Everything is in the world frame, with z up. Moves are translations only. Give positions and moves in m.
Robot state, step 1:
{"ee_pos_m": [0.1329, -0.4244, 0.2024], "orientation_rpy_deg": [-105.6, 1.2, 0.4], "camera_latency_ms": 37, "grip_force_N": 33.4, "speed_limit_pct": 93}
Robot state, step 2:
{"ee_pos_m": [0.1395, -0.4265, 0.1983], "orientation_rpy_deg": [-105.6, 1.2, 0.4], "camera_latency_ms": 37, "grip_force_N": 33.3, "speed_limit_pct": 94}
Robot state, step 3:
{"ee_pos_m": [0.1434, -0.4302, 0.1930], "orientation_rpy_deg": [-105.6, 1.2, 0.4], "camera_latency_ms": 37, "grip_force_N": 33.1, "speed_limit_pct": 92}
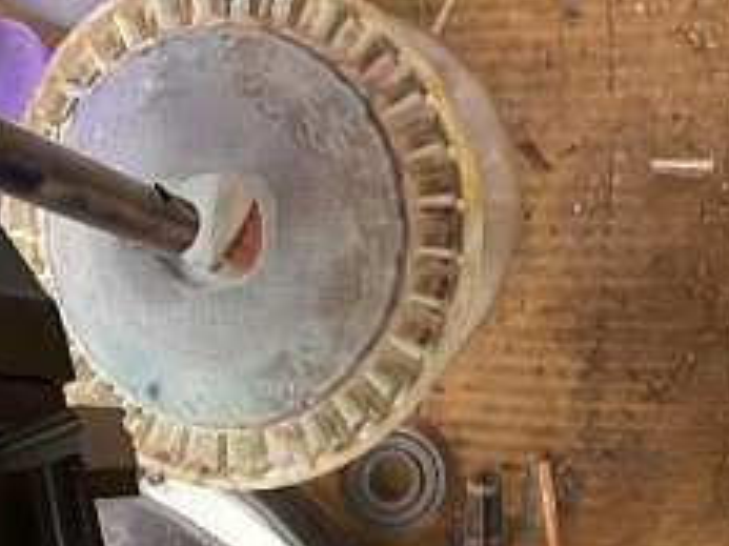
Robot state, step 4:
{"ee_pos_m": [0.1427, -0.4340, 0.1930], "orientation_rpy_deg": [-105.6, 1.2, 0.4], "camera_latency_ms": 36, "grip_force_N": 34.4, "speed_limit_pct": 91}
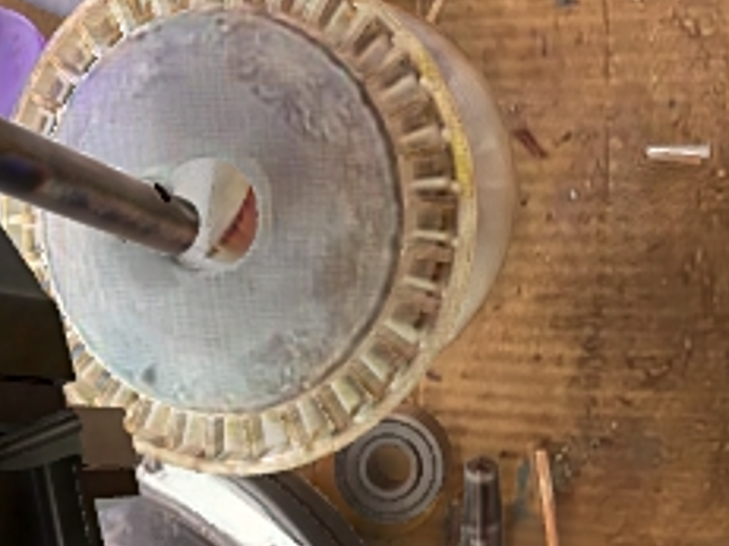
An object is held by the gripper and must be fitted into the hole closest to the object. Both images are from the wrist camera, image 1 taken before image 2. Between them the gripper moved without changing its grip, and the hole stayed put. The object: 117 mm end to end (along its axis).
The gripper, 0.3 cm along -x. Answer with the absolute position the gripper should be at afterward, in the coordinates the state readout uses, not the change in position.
[0.1397, -0.4340, 0.1930]
